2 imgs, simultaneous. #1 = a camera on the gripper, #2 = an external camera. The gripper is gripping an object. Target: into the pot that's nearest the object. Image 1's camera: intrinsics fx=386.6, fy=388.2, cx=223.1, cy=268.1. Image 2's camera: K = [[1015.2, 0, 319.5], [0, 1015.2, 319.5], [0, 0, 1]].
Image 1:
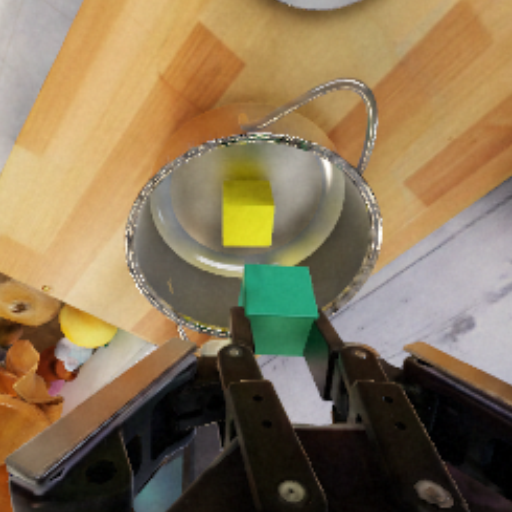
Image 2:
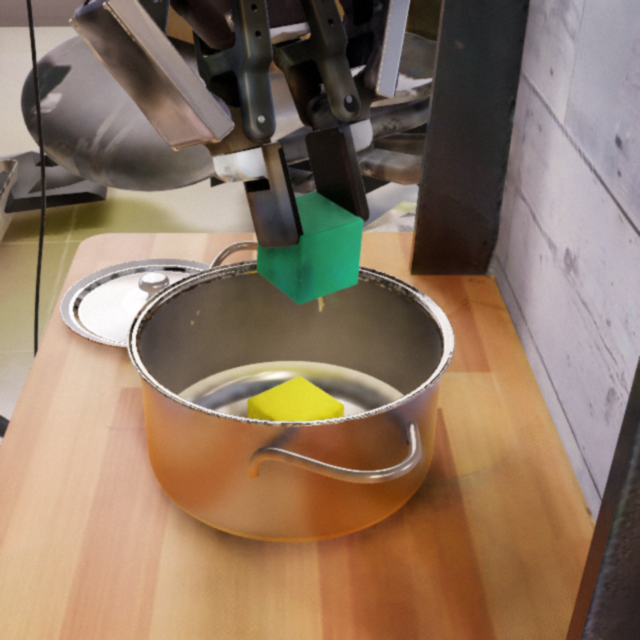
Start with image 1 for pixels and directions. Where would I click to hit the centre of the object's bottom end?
x=271, y=286

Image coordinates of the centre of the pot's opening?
x=252, y=257

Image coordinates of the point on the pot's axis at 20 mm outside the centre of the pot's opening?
x=254, y=284

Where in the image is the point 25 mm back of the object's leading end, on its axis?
x=276, y=329

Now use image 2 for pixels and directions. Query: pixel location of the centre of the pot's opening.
x=291, y=331

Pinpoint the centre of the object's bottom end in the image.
x=306, y=278

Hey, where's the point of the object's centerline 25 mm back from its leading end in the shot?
x=310, y=222

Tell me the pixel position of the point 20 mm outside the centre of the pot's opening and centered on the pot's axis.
x=291, y=287

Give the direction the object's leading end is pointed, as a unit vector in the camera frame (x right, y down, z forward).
[-0.06, 0.83, 0.55]

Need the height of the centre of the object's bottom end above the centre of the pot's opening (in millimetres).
21.5 mm

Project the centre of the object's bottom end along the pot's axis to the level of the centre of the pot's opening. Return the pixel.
x=306, y=325

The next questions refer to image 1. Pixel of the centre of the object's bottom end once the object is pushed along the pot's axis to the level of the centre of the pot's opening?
x=267, y=257

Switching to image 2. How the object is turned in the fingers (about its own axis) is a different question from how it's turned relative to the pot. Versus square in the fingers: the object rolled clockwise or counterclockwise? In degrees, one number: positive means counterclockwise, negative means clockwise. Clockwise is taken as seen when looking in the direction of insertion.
-2

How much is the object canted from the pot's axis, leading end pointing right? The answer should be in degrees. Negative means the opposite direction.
-2

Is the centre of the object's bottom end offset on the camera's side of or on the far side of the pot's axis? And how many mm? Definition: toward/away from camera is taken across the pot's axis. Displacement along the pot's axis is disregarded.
far side, 5.1 mm

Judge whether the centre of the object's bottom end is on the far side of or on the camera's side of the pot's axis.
far side

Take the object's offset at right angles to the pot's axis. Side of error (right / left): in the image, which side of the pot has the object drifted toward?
Right

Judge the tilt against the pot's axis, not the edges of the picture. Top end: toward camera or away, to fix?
away
